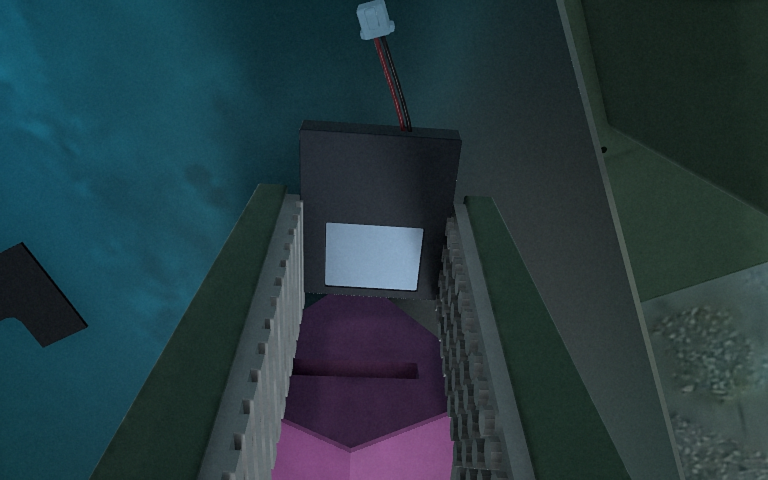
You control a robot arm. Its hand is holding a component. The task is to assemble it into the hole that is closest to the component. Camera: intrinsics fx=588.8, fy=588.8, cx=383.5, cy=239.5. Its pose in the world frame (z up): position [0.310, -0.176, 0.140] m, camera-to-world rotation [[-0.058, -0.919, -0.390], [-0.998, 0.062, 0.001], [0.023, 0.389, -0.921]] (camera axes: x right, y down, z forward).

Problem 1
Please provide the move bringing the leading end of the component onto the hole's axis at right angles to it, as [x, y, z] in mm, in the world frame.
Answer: [0.3, 2.3, -3.4]
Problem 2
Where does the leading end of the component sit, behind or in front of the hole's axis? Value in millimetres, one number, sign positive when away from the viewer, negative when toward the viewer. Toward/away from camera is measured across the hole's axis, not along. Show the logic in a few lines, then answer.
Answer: Leading end at (370, 289), hole at (353, 368)
Gap along the axis ≈ 19.6 mm
Pushed straight in, it lands at (365, 379)
Its miss has a component of 10.2 px toward the viewer
Scale that way ≈ 3.06 px/mm
Offset = 10.2 / 3.06 = 3.3 mm
Final answer: -3.3
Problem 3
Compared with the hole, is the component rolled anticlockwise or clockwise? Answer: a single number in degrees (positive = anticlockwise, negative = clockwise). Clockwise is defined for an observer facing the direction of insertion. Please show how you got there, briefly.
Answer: Across its leading end, its midline runs from (302, 285) to (438, 293)
Matched to the hole, that would run from (301, 286) to (438, 292)
So it's rolled about 2° clockwise
Final answer: -2
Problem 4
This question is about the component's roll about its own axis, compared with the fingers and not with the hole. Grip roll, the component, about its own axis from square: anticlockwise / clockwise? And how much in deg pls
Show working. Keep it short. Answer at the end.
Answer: Across its leading end, its midline runs from (302, 285) to (438, 293)
Square in the fingers, that would run from (302, 285) to (438, 292)
So it's rolled about 1° clockwise
Final answer: Clockwise, 1°
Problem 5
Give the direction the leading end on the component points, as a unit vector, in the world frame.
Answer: [-0.98, 0.12, -0.15]
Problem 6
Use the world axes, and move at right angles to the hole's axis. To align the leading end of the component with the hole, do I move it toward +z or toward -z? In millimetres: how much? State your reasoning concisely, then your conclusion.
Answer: Move to the right ≈ -2.4 mm, along [-0.12, -0.99, 0.02]
Move away from the viewer ≈ 3.3 mm, along [0.00, -0.02, -1.00]
z: -2.4 × 0.02 + 3.3 × -1.0 = -3.3 mm
Final answer: -z, 3.3 mm
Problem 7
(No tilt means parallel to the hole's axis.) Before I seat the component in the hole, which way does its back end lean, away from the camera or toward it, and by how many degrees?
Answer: Toward the camera, by 9 degrees.
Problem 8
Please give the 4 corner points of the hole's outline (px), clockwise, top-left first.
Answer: (290, 358), (417, 362), (419, 379), (286, 374)
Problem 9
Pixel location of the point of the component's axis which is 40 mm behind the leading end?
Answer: (385, 66)
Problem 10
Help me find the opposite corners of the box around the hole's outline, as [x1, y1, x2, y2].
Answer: [286, 358, 419, 379]
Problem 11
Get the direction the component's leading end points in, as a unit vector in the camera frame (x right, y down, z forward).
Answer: [-0.07, 0.85, 0.52]
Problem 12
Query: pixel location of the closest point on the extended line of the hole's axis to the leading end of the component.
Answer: (357, 280)
